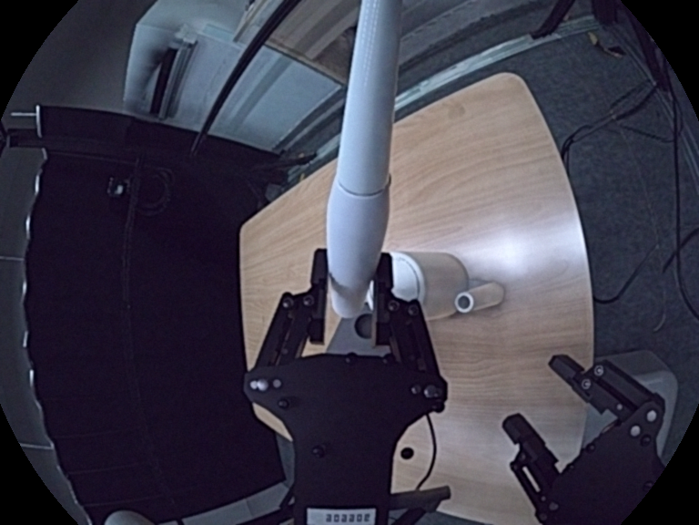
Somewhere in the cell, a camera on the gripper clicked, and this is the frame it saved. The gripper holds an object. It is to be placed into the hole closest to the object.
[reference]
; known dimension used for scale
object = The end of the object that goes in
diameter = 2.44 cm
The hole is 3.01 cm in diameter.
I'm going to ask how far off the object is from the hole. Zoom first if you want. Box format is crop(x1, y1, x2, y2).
crop(290, 250, 400, 360)
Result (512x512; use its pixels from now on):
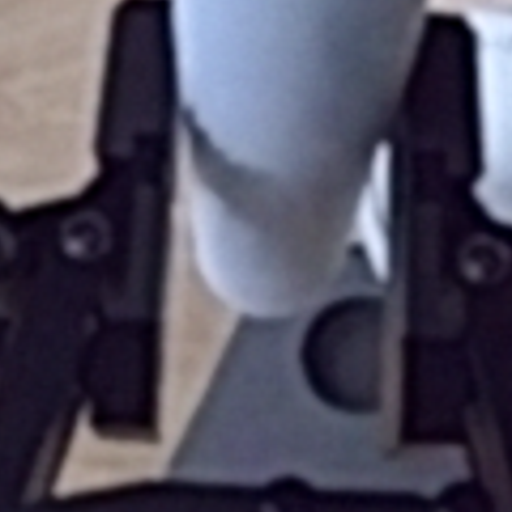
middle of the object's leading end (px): (270, 249)
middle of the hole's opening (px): (360, 353)
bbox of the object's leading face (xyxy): [198, 182, 341, 319]
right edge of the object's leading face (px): (341, 250)
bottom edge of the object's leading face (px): (269, 319)
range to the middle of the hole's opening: 29.9 cm
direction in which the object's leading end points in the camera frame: [-0.03, 0.40, 0.92]
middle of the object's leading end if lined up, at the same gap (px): (307, 251)
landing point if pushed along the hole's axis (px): (334, 352)
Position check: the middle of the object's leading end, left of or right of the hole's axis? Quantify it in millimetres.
left, 6.3 mm
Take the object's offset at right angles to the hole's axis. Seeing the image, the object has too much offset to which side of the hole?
The left
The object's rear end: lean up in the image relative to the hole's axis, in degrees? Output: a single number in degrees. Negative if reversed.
-1
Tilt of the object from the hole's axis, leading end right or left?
left
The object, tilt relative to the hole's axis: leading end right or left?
left
